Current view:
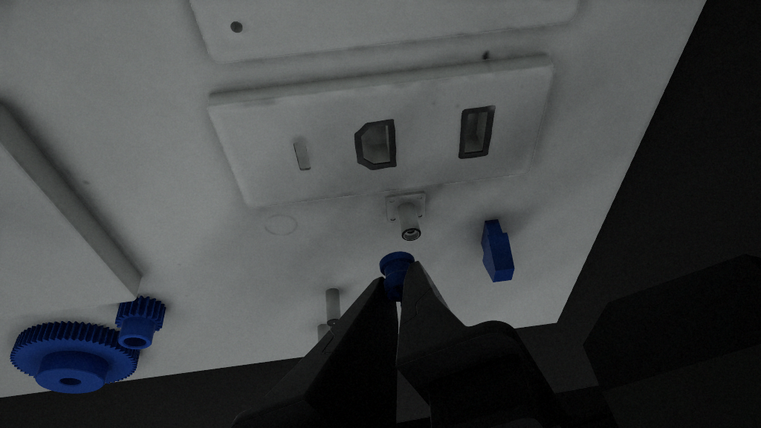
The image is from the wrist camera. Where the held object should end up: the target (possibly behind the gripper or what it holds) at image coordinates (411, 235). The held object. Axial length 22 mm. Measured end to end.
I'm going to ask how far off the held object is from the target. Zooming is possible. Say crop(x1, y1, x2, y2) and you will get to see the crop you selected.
crop(360, 220, 460, 320)
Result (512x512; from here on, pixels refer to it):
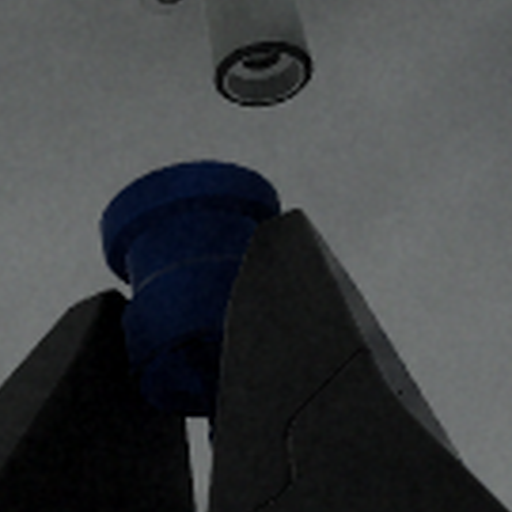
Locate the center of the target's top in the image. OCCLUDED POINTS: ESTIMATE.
[264, 78]
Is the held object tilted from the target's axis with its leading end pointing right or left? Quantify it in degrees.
left, 1°
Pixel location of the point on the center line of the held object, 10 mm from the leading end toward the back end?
[209, 318]
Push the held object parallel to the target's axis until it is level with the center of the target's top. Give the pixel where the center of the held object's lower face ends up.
[164, 68]
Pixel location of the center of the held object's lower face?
[188, 211]
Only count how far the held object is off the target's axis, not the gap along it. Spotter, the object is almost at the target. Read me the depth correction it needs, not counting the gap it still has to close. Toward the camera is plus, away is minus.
-4 mm
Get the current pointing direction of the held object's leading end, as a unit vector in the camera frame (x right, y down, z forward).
[-0.14, -0.76, 0.64]
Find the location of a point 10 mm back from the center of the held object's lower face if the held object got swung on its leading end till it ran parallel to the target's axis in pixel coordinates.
[206, 317]
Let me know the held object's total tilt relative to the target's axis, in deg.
2°
